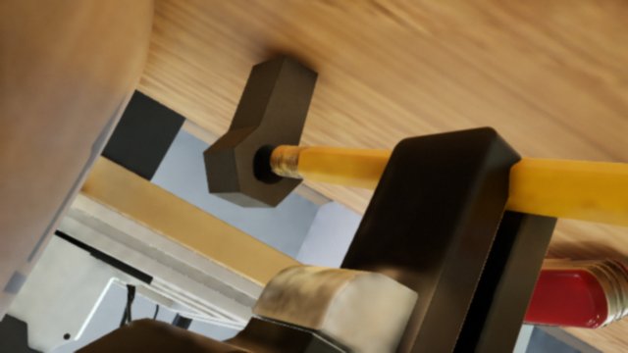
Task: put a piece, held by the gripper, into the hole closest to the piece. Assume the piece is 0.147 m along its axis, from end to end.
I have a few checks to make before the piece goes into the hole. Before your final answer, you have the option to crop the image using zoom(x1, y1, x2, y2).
zoom(170, 30, 400, 260)
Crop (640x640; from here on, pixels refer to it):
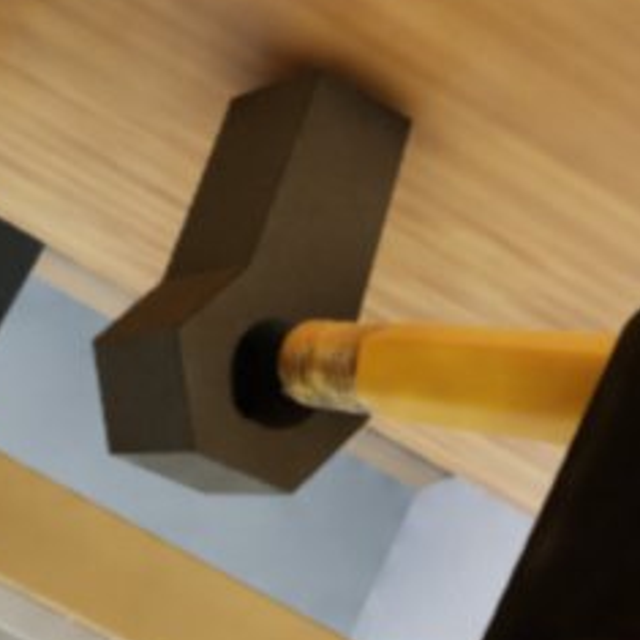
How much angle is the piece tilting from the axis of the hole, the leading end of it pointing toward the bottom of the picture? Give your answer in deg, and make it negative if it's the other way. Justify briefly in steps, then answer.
Leading end at [314, 364]
30 mm back along its center line: [511, 384]
If it were straight, that would be at [531, 343]
The difference has a component of 38.8 px toward the bottom of the picture
At about 14.02 px/mm, that's 38.8 / 14.02 = 2.8 mm
Its tail end leans asin(2.8 / 30) = 5° that way, so its leading end points toward the top of the picture
Answer: -5
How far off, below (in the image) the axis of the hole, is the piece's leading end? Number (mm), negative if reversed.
-0.7
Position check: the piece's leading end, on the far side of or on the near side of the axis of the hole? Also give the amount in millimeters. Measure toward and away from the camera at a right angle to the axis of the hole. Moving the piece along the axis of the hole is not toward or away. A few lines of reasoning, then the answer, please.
Leading end at [314, 364], hole at [277, 375]
Gap along the axis ≈ 14.8 mm
Pushed straight in, it lands at [230, 372]
Its miss has a component of 46.4 px to the near side
Scale that way ≈ 9.42 px/mm
Offset = 46.4 / 9.42 = 4.9 mm
Answer: 4.9 mm to the near side
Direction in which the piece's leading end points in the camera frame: [-0.51, -0.07, 0.86]
